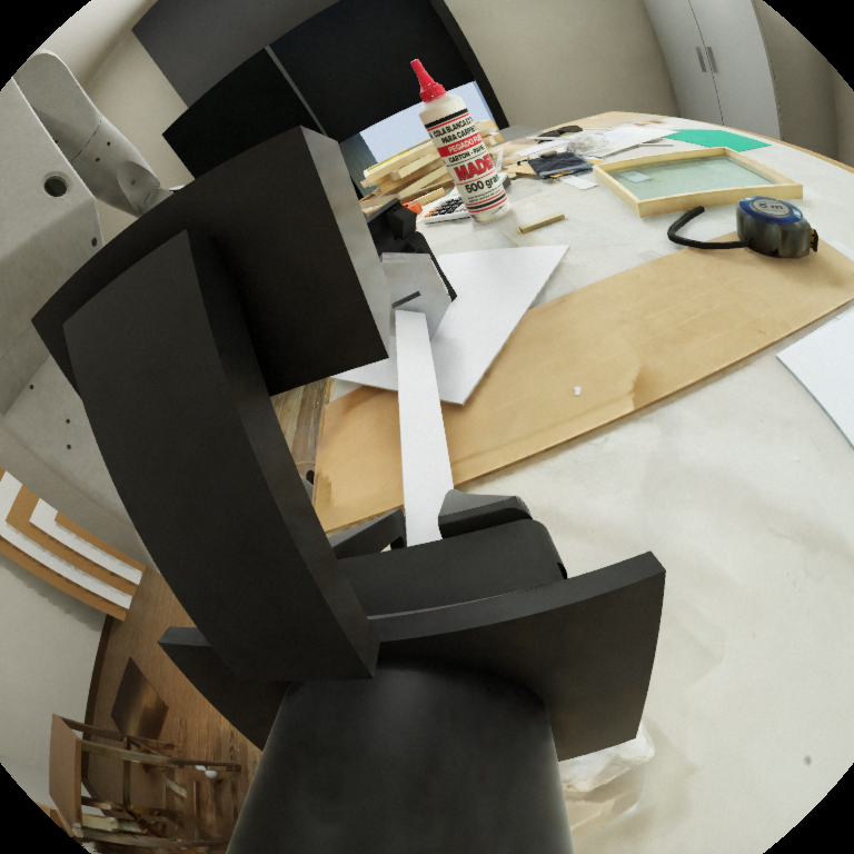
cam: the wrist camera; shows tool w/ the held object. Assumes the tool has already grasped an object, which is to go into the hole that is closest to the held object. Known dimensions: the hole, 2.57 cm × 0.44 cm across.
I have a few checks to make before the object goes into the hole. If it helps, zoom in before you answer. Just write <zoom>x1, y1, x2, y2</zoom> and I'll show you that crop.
<zoom>360, 280, 480, 400</zoom>
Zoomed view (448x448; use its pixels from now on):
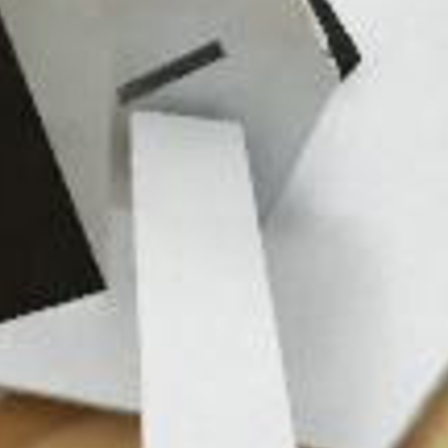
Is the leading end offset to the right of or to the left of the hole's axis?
Right
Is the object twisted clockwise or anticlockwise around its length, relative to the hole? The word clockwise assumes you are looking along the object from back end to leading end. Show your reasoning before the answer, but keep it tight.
Across its leading end, its midline runs from (130, 115) to (239, 128)
Matched to the hole, that would run from (136, 144) to (235, 98)
So it's rolled about 36° clockwise
Final answer: Clockwise
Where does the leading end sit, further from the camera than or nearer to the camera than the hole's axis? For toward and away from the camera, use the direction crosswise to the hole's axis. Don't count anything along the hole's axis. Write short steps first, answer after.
Leading end at (185, 121), hole at (167, 73)
Gap along the axis ≈ 3.2 mm
Pushed straight in, it lands at (184, 114)
Its miss has a component of 42.7 px further from the camera
Scale that way ≈ 4.13 px/mm
Offset = 42.7 / 4.13 = 10.3 mm
Final answer: Further
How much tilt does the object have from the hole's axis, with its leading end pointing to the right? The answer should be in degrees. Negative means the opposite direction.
1
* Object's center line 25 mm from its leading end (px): (191, 180)
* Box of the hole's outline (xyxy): [108, 39, 226, 108]
